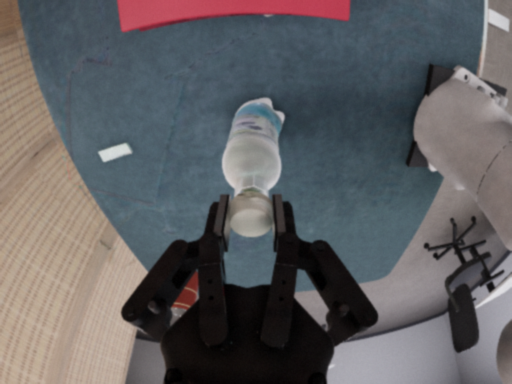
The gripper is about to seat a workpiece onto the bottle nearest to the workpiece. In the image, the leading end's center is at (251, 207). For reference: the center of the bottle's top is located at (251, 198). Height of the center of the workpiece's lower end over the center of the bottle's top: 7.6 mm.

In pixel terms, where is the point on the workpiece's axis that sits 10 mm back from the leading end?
(251, 217)
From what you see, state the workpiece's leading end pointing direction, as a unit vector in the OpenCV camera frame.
[0.02, -0.66, 0.75]
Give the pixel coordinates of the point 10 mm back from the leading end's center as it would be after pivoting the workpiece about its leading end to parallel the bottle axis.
(251, 217)
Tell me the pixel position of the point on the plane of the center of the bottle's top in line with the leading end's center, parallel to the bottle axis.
(251, 200)
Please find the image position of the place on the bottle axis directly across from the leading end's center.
(251, 205)
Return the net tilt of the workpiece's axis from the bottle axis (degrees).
0.7
